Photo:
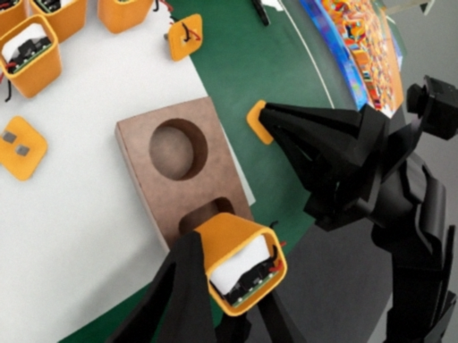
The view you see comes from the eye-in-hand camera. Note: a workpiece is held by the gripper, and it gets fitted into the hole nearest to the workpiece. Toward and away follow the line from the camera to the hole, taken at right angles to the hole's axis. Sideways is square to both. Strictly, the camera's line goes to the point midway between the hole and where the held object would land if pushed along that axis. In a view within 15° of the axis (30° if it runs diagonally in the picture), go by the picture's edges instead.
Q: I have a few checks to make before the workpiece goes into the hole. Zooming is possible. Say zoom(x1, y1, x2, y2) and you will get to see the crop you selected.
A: zoom(80, 130, 290, 340)
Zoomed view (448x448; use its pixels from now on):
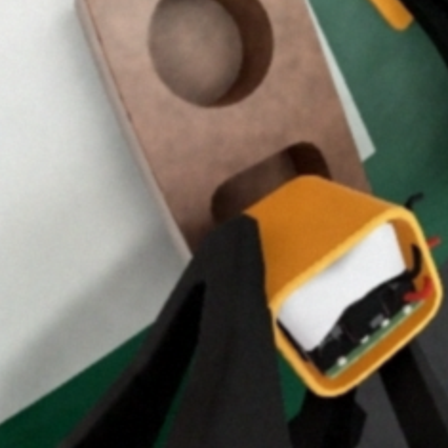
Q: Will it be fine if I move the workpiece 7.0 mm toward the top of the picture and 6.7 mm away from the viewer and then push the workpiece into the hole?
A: Not yet. Tilt the workpiece's tail end 7° toward the top of the picture, pivoting on its leading end. Roll it 7° clockwise, as seen from its tail end. Then make that move, and guide it straight in.
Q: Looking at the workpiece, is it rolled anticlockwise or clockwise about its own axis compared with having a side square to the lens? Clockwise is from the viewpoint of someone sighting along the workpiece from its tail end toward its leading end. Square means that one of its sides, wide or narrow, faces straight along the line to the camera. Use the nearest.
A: Clockwise
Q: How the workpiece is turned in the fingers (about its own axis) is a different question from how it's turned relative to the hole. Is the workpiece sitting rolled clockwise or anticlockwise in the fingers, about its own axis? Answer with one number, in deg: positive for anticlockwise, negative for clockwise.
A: -29
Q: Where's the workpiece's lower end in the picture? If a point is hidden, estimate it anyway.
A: [284, 246]
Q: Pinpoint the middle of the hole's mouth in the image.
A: [283, 216]
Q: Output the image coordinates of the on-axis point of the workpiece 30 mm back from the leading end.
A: [354, 301]
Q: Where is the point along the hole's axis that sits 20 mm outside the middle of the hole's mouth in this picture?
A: [323, 232]
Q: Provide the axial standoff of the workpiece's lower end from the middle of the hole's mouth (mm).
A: 17.0 mm
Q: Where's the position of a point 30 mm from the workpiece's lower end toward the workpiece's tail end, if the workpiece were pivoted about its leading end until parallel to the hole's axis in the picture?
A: [362, 284]
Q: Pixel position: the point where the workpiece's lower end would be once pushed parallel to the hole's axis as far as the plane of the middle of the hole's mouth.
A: [254, 230]
